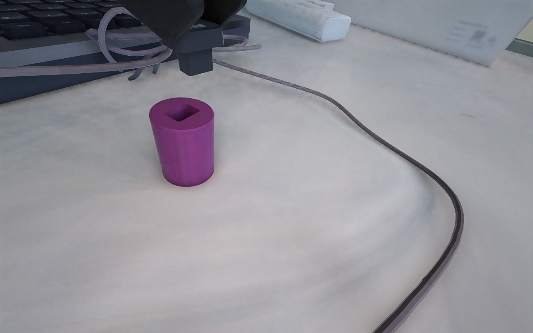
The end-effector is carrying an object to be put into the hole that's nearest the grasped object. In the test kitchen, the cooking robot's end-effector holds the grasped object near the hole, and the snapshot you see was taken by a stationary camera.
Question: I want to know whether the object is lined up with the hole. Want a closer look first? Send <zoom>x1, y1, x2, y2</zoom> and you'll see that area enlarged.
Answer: <zoom>120, 10, 250, 140</zoom>
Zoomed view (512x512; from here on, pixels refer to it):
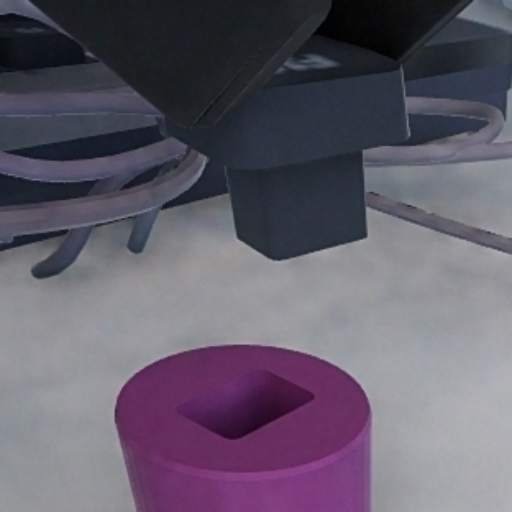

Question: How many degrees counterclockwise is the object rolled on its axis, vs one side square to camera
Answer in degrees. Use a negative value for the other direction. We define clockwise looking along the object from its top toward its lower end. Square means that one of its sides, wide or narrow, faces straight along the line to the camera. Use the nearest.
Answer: 32

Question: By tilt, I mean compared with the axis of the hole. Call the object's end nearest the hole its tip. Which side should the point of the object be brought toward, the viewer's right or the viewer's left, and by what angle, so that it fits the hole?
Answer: The viewer's left, 3°

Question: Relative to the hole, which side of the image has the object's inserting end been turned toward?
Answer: Right

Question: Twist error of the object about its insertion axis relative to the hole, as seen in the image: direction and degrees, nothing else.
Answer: clockwise 12°

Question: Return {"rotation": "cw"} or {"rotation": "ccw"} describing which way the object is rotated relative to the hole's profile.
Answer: {"rotation": "cw"}

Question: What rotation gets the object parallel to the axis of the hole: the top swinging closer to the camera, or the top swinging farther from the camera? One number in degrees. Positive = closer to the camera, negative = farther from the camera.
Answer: 0

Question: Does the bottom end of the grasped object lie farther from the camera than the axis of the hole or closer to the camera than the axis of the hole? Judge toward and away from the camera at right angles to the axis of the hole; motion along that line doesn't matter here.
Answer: Farther

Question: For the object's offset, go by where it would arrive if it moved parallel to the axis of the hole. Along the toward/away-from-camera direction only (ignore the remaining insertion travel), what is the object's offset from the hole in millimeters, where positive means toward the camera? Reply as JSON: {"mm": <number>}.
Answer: {"mm": -1}

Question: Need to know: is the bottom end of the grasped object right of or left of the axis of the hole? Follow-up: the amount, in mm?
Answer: 5 mm right
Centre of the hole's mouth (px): (247, 402)
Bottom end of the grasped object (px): (303, 236)
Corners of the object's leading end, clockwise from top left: (232, 235), (329, 212), (372, 236), (274, 262)
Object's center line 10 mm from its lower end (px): (286, 86)
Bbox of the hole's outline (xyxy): [170, 367, 319, 442]
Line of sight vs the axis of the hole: 59°
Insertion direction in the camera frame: [-0.16, 0.71, 0.69]
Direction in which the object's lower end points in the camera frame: [-0.11, 0.70, 0.71]
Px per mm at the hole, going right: 12.7
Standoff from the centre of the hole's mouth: 14 mm
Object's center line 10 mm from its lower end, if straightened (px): (295, 86)
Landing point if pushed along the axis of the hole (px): (312, 394)
